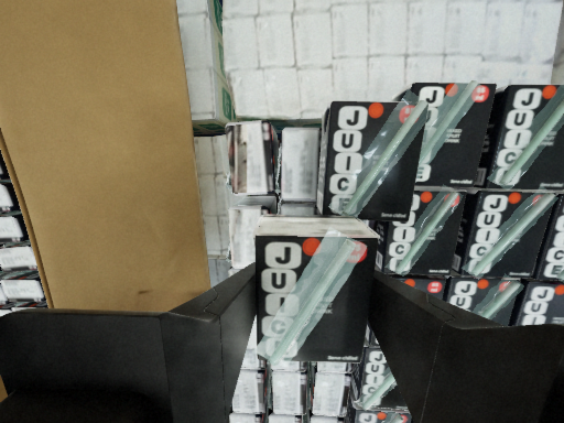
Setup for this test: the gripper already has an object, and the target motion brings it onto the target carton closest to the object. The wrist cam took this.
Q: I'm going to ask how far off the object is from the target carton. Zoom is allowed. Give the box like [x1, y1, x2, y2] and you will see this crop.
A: [210, 140, 400, 330]
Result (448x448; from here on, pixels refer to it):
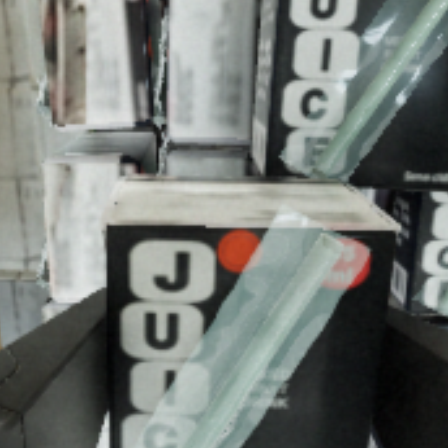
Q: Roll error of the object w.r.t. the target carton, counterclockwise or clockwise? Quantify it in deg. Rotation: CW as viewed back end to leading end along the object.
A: 1° counterclockwise
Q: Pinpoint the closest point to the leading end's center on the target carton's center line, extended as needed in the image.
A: (216, 285)
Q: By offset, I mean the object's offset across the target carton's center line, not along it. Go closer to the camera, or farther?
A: Closer.
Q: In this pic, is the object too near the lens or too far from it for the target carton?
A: Too far
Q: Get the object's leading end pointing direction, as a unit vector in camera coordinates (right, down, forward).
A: [0.02, -0.25, 0.97]
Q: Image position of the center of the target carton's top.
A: (211, 229)
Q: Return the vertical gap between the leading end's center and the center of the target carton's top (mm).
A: 39.3
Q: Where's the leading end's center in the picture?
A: (225, 296)
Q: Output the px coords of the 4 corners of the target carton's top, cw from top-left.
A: (164, 148), (268, 153), (256, 305), (159, 299)
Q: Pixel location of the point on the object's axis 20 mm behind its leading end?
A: (234, 346)
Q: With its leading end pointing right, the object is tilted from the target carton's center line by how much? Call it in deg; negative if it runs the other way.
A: -2
